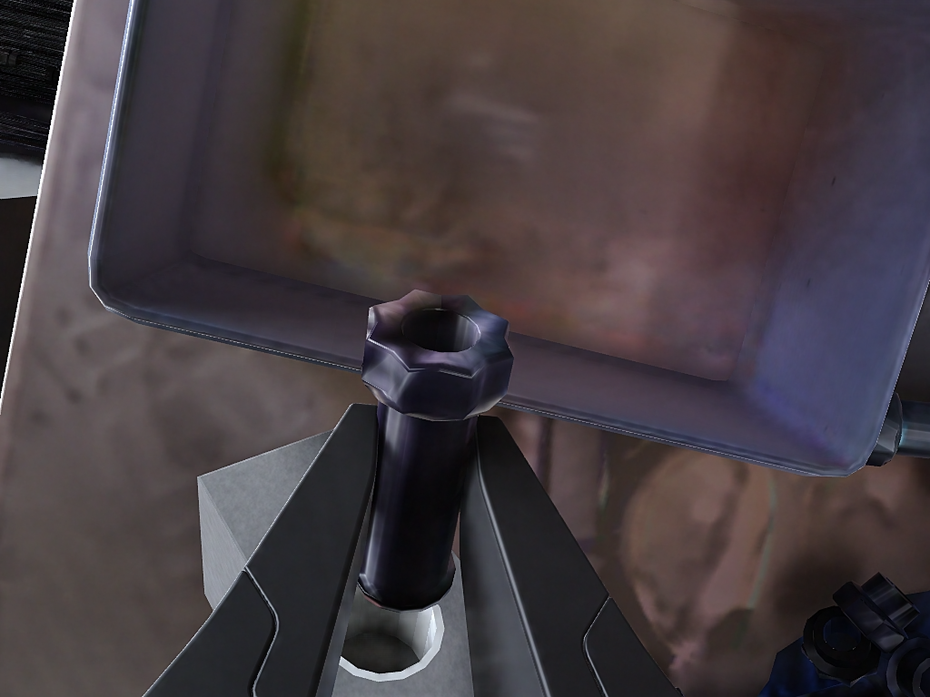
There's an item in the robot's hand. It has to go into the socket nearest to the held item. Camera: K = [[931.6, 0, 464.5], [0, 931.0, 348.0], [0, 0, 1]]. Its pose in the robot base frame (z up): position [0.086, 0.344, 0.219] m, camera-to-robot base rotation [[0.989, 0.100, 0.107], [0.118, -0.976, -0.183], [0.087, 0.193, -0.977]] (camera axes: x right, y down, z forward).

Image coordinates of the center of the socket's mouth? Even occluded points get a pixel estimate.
(382, 623)
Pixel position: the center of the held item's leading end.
(402, 573)
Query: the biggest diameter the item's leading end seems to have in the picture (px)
103
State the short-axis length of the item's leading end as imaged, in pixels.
79
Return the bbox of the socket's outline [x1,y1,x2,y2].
[328, 578, 436, 673]
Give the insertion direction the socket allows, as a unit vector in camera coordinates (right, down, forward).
[-0.15, 0.75, 0.65]
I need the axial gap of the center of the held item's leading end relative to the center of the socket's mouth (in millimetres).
18.4
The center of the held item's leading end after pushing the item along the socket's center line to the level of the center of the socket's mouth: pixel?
(391, 638)
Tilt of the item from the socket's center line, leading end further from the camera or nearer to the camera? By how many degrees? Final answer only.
6 deg nearer
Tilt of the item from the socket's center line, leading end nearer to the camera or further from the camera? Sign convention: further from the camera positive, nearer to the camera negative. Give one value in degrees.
-6
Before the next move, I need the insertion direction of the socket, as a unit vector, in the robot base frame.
[0.00, -0.86, -0.50]
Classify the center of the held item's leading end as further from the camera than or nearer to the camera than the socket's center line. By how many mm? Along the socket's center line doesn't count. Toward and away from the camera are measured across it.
2.4 mm nearer
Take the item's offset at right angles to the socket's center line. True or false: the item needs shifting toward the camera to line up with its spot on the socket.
False
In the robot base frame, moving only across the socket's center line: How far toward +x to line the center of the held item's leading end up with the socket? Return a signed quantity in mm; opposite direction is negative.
-1.6
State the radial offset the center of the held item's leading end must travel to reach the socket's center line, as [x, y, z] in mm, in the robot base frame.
[-1.6, 1.3, -2.3]
